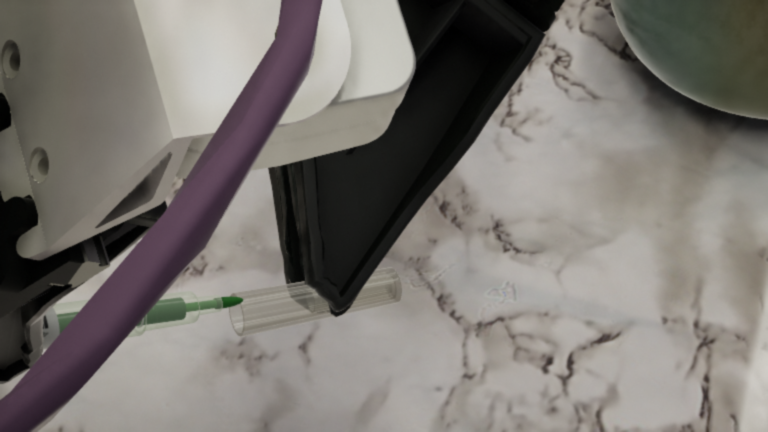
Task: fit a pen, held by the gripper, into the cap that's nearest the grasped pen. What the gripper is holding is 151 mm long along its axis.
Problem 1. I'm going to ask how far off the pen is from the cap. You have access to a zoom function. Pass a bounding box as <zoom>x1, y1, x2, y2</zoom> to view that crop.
<zoom>160, 230, 310, 380</zoom>
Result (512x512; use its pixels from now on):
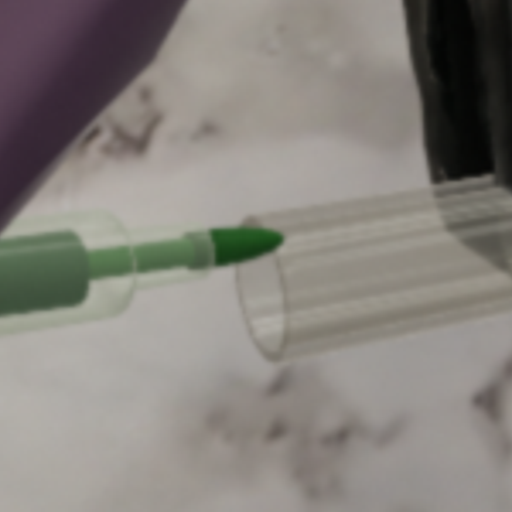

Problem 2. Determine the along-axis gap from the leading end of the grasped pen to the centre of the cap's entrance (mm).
0.2

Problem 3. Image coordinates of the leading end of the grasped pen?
(284, 238)

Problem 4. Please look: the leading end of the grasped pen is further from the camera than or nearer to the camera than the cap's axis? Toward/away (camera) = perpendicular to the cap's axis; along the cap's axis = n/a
Nearer

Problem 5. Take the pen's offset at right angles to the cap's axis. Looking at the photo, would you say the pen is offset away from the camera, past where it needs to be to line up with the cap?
No

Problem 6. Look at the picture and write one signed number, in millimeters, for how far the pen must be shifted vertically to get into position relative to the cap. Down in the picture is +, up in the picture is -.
+3.2 mm

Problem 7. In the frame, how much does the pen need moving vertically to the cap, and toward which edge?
3.2 mm, toward the bottom edge

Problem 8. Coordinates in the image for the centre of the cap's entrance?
(261, 290)

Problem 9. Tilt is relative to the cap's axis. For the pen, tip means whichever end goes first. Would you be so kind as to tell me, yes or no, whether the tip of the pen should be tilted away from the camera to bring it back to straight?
No

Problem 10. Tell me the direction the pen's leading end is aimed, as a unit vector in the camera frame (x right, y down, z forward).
[0.86, -0.11, 0.50]

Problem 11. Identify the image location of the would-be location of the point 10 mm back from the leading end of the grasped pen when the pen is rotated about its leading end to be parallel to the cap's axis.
(146, 265)

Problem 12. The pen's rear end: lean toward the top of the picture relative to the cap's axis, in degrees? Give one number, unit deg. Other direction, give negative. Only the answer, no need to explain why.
3

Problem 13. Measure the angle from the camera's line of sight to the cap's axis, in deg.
71

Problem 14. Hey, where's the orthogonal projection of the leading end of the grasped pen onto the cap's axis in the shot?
(259, 290)
